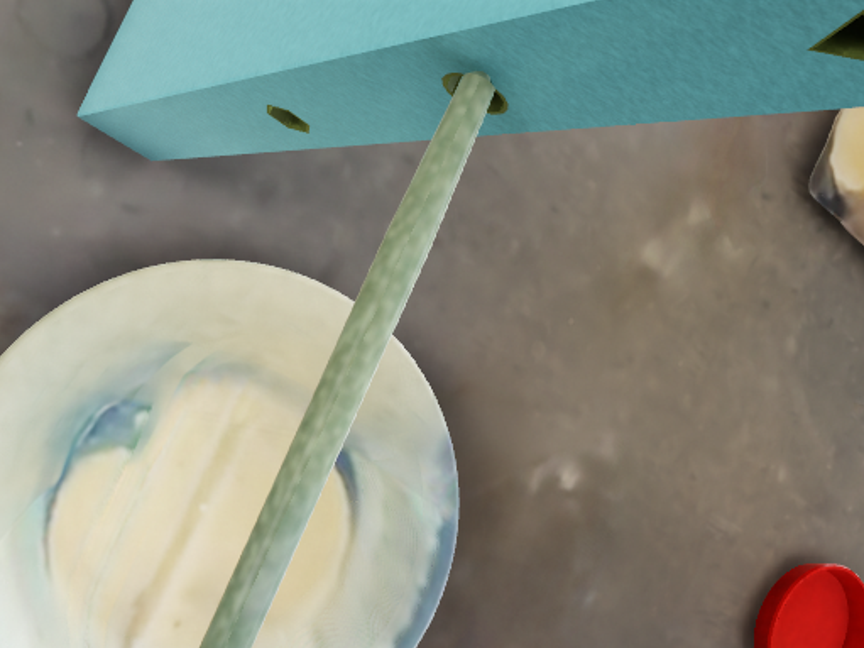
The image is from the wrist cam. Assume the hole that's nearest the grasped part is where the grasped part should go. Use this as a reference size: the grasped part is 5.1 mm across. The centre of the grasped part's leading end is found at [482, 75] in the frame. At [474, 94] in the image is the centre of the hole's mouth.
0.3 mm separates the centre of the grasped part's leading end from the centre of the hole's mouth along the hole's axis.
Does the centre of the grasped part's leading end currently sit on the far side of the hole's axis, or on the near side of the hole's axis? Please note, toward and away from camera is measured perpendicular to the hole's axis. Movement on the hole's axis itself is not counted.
near side

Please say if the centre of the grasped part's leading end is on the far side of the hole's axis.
no

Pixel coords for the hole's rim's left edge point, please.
[446, 80]

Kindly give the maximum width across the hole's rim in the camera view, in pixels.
64 px

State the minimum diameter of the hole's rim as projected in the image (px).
26 px

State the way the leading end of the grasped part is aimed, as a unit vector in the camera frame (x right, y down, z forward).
[0.40, -0.91, 0.08]

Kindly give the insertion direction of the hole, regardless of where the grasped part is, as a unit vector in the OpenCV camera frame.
[0.40, -0.91, 0.09]

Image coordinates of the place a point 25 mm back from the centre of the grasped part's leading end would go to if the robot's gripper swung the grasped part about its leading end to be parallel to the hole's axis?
[392, 274]
